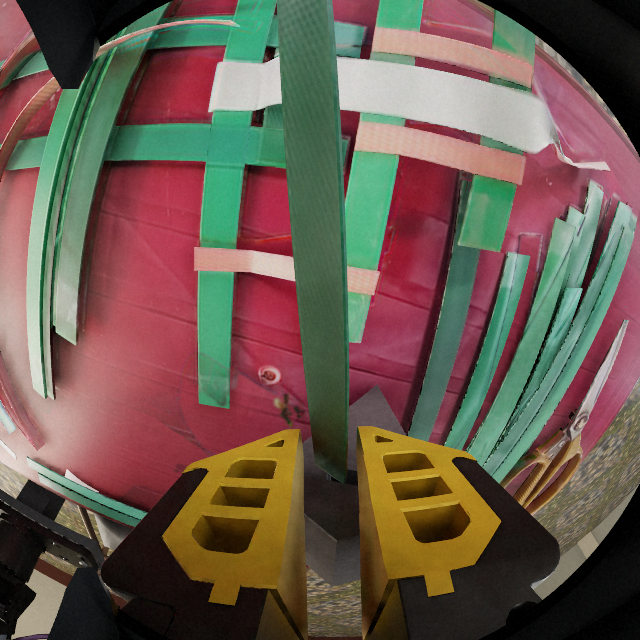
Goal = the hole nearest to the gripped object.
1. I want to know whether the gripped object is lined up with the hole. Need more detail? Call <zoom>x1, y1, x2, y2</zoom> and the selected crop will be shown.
<zoom>200, 310, 420, 530</zoom>
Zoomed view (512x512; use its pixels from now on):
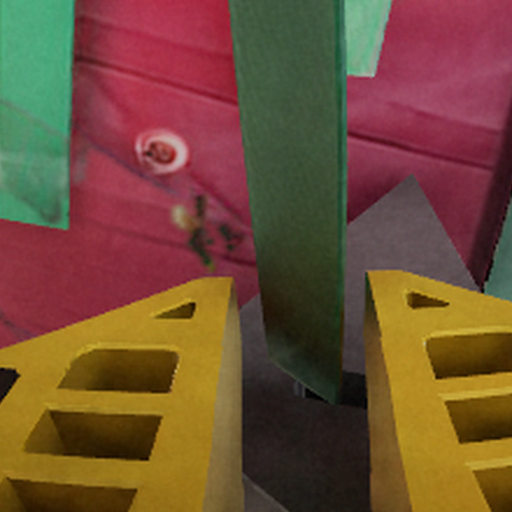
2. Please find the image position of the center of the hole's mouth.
(359, 390)
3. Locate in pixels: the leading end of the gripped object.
(303, 381)
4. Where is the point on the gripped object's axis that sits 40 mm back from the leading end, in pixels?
(284, 169)
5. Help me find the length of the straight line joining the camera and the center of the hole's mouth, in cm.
11.9 cm
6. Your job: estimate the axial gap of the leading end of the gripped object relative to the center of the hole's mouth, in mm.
7 mm
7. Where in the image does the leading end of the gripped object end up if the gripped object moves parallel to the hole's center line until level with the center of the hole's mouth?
(302, 410)
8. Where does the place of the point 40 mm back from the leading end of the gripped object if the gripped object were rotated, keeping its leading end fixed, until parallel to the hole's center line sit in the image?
(312, 150)
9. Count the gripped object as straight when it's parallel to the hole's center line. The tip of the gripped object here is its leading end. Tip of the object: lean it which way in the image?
Left
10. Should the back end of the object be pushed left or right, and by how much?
Right, 3.9°
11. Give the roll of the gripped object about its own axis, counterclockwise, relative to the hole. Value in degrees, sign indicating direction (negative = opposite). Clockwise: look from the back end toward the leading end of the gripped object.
-30.9
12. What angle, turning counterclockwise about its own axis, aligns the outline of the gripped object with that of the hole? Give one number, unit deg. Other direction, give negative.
30.9
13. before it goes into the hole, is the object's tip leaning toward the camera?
no
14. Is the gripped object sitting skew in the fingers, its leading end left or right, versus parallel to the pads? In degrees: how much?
right, 2.1 deg
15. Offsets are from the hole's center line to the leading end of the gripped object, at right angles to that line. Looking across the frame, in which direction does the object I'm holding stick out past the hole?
To the left.
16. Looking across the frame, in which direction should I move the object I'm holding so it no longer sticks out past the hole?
To the right.
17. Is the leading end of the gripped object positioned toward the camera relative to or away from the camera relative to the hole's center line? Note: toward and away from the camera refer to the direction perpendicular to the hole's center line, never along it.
toward
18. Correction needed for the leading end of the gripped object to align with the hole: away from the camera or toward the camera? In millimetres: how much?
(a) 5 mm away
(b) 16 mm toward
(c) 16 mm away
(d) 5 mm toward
a
